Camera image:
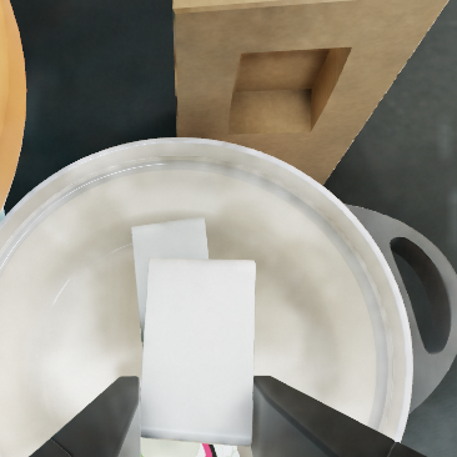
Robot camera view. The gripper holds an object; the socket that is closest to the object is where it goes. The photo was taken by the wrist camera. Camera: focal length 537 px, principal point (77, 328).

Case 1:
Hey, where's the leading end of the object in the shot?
(196, 281)
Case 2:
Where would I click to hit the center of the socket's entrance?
(280, 97)
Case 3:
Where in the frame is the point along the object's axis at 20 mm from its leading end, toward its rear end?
(193, 366)
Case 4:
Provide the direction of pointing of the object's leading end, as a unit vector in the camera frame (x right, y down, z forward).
[0.08, -0.98, 0.19]
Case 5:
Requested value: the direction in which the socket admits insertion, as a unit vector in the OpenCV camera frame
[0.06, -0.99, 0.10]
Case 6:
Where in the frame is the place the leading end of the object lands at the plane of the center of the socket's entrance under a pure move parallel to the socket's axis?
(204, 90)
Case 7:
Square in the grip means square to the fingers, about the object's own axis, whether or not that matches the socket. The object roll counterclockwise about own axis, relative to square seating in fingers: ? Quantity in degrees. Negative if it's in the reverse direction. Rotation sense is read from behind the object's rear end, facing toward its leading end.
2.8
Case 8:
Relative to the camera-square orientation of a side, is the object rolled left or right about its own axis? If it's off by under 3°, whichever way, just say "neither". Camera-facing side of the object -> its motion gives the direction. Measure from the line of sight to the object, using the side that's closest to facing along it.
neither
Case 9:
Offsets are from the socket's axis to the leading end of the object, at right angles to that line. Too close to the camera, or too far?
Too close.
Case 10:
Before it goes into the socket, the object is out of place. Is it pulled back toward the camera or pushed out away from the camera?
Pulled back
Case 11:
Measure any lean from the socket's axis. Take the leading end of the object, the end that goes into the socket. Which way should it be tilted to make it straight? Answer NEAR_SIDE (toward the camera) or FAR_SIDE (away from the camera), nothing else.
NEAR_SIDE
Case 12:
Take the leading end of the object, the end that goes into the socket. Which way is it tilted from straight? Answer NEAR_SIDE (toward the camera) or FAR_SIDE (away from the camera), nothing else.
FAR_SIDE
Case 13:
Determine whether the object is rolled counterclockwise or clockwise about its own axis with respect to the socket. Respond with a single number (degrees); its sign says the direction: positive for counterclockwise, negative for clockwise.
-1.5
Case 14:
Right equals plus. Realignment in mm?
18 mm
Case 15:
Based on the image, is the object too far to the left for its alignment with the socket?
Yes
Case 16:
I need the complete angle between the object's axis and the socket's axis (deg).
5.6°
